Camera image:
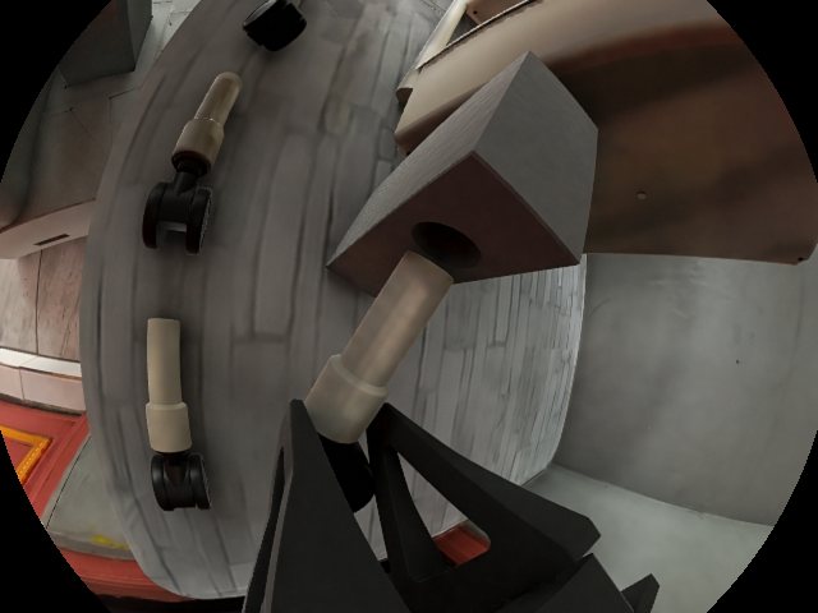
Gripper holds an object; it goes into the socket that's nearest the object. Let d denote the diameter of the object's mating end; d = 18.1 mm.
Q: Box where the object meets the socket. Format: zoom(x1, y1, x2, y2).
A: zoom(230, 90, 570, 430)
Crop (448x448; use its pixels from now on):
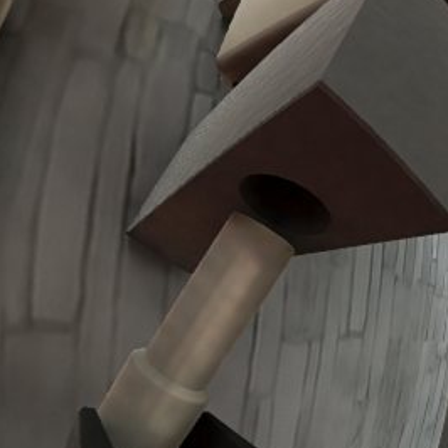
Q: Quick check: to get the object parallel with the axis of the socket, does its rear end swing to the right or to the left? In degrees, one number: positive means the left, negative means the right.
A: -6.2
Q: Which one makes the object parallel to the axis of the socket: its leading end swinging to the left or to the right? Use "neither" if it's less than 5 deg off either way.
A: left
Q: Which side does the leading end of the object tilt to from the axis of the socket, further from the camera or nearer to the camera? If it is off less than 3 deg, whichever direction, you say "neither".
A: nearer
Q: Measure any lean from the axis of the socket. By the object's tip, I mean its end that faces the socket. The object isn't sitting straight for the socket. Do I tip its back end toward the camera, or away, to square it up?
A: Toward
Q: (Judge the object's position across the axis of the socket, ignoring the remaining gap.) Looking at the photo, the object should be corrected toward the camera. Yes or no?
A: Yes
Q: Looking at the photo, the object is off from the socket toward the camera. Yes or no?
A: No
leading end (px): (264, 231)
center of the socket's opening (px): (284, 206)
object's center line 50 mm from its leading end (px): (144, 418)
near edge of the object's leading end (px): (265, 226)
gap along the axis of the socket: 3.6 mm
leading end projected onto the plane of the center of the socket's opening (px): (271, 217)
